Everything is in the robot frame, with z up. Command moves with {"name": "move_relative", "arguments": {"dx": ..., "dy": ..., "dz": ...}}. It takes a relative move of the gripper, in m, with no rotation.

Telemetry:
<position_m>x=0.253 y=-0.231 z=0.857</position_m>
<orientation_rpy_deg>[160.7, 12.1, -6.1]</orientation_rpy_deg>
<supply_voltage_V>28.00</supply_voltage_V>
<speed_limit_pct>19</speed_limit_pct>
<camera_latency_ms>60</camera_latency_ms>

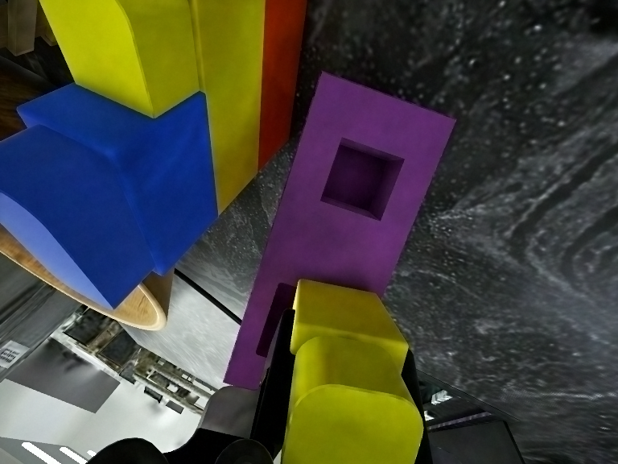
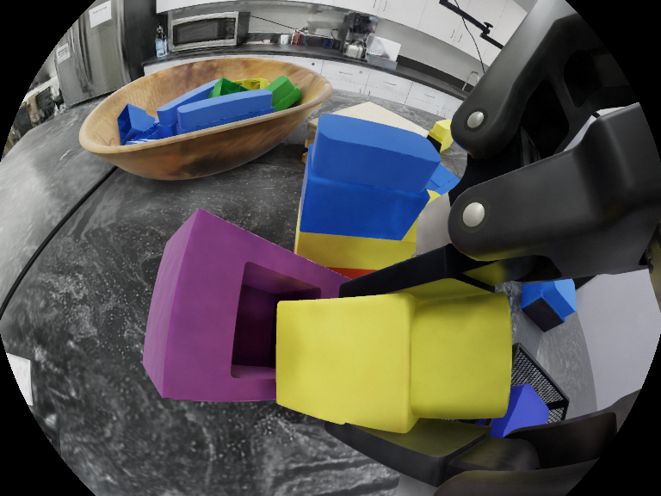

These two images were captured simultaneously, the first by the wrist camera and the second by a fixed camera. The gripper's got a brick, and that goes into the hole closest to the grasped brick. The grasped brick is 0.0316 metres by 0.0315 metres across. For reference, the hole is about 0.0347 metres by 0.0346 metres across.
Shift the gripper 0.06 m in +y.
{"name": "move_relative", "arguments": {"dx": 0.000, "dy": 0.060, "dz": 0.000}}
